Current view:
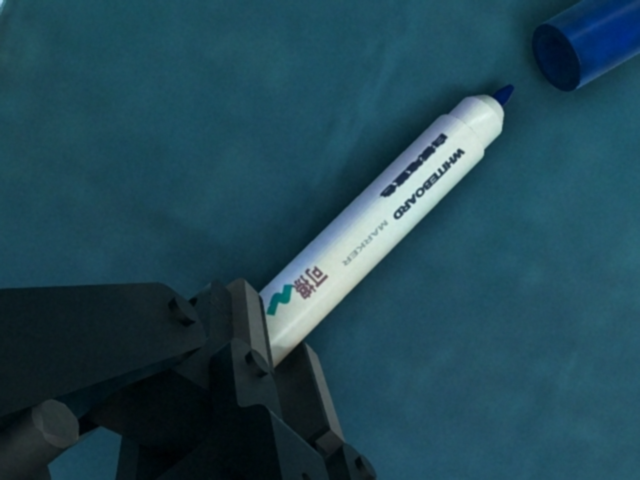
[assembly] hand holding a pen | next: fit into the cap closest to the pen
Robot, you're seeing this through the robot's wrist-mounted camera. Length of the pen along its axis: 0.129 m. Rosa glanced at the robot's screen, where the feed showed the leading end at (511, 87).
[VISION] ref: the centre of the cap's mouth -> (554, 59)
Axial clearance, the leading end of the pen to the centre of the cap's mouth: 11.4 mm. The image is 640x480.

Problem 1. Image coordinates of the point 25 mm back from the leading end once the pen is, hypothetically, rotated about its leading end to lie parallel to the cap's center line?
(431, 132)
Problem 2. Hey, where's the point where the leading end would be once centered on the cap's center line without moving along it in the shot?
(517, 80)
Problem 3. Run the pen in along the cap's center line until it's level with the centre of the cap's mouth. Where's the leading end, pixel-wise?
(547, 66)
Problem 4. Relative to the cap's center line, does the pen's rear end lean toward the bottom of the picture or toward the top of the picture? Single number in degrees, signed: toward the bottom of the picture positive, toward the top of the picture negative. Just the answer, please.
+14
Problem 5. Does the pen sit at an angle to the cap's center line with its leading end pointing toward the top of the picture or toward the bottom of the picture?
up
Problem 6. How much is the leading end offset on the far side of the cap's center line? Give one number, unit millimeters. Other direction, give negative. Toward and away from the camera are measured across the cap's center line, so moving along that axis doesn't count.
+5
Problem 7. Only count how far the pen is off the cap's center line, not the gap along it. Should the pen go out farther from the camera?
No
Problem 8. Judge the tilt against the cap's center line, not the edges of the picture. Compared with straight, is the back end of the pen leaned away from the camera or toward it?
Toward the camera
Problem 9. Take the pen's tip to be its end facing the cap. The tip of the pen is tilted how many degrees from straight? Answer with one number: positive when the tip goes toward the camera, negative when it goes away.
-7°
